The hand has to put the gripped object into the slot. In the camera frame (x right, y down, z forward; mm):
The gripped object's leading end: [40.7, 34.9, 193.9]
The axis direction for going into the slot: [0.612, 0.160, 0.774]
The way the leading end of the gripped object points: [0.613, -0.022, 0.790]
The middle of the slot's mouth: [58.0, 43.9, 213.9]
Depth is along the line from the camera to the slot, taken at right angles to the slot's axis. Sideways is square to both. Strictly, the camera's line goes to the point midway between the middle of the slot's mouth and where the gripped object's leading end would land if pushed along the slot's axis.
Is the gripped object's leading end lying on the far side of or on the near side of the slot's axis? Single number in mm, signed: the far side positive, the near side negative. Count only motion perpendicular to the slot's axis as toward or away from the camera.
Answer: 1
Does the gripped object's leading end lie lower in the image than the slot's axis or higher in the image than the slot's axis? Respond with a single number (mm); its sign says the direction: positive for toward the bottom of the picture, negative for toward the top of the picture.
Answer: -5
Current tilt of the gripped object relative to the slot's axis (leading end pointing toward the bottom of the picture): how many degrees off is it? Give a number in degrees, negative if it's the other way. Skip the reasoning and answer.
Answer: -11
